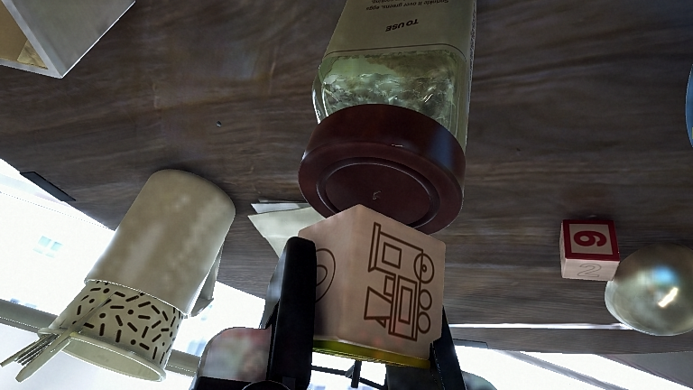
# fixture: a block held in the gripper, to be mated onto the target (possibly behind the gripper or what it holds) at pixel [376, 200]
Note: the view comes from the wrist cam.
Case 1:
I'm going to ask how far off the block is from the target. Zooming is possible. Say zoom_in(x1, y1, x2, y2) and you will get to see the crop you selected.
zoom_in(210, 0, 600, 390)
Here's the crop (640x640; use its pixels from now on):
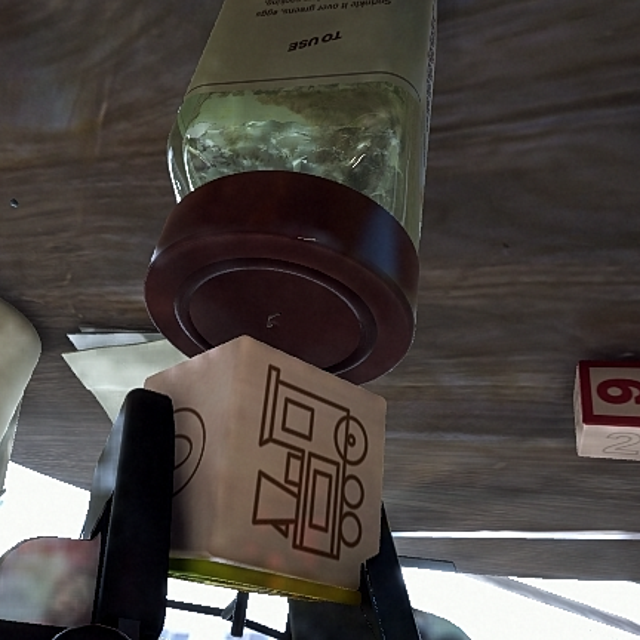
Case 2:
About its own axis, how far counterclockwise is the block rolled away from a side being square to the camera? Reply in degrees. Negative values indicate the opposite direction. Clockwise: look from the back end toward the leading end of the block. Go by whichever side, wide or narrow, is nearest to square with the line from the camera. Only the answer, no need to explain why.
-34
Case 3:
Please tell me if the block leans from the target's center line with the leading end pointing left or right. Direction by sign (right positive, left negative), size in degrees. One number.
-4
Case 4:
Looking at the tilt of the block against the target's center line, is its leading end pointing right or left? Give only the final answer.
left
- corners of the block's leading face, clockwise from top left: (141, 377), (243, 331), (393, 396), (273, 425)
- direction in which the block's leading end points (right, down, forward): [0.16, -0.89, 0.42]
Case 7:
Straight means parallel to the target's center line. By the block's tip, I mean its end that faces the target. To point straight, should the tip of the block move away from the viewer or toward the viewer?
away
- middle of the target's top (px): (272, 328)
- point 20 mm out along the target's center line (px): (247, 439)
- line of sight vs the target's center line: 57°
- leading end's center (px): (261, 386)
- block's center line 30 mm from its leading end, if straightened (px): (217, 578)
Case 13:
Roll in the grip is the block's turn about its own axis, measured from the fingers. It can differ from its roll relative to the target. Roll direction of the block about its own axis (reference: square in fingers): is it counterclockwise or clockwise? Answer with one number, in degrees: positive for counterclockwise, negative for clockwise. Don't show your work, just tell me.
-13
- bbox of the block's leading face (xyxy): [141, 331, 393, 425]
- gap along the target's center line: 10 mm
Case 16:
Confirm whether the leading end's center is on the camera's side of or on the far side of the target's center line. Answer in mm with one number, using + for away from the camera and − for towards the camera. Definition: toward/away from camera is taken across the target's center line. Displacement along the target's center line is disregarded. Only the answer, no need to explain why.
3
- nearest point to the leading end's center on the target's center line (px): (261, 378)
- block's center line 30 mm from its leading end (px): (231, 586)
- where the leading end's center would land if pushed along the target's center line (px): (272, 337)
